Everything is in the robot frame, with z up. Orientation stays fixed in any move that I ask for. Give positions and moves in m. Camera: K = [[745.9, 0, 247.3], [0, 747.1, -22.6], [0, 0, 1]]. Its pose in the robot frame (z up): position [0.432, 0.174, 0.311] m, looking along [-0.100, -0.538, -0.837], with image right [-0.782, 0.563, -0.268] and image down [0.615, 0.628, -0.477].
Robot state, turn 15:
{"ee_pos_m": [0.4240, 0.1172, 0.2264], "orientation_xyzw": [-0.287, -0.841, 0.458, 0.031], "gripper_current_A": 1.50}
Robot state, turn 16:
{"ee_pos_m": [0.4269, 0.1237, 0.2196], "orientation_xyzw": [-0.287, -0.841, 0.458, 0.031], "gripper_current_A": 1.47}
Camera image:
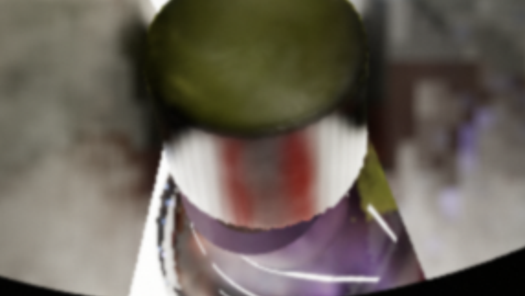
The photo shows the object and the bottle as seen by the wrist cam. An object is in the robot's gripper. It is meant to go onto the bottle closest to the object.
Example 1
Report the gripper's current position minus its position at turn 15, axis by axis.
[0.0029, 0.0065, -0.0068]
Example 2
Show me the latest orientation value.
[-0.287, -0.841, 0.458, 0.031]
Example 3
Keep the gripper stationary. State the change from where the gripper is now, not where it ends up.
[0.0000, 0.0000, 0.0000]
